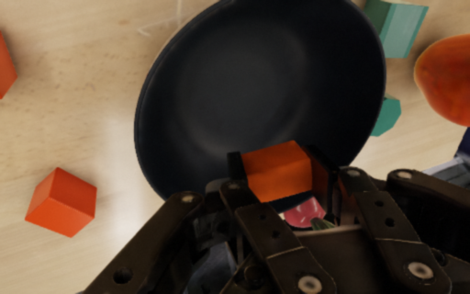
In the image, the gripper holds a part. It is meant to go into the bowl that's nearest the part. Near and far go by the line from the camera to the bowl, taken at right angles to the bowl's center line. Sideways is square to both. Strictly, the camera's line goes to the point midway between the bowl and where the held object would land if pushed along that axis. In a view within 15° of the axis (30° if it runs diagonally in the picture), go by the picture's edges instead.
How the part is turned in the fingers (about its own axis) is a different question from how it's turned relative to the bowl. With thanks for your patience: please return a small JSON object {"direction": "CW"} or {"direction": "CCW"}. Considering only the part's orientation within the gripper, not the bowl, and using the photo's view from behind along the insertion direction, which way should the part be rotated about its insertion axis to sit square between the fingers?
{"direction": "CW"}
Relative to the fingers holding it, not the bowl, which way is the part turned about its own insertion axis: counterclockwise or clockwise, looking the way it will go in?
Counterclockwise
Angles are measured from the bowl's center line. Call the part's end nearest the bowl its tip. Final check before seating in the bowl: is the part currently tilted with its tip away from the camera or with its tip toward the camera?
It is tilted with its tip 20° away from the camera.
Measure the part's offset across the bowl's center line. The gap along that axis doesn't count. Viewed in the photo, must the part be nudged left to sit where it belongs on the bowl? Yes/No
No
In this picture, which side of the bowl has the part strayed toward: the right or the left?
It has strayed toward the left.
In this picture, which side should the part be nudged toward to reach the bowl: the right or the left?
It should be nudged toward the right.
